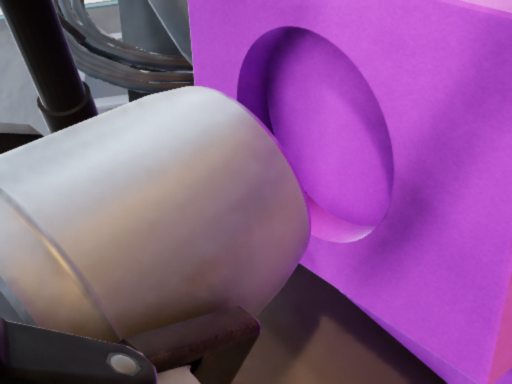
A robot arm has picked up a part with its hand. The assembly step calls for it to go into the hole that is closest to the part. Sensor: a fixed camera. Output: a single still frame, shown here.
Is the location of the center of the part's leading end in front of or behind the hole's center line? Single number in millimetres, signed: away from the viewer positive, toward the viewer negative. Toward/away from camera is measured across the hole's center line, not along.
2.0
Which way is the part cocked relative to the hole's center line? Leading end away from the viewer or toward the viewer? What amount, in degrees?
0°
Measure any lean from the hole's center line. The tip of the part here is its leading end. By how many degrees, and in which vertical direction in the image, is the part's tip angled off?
10° up
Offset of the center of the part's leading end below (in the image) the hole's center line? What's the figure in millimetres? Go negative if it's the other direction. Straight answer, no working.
2.2
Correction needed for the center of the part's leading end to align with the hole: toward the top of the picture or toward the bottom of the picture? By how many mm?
up, 2.2 mm
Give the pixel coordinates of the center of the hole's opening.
[306, 138]
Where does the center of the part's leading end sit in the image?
[234, 178]
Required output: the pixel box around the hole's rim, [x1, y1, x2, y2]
[236, 26, 393, 242]
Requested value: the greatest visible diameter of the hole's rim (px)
227 px
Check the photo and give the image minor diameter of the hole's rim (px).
140 px
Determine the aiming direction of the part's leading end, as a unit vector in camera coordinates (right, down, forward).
[0.69, -0.50, 0.52]
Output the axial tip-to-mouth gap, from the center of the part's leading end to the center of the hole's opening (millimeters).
26.7 mm
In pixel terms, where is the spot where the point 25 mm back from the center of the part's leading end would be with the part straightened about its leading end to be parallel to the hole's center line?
[156, 212]
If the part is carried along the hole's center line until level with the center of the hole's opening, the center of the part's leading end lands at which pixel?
[305, 147]
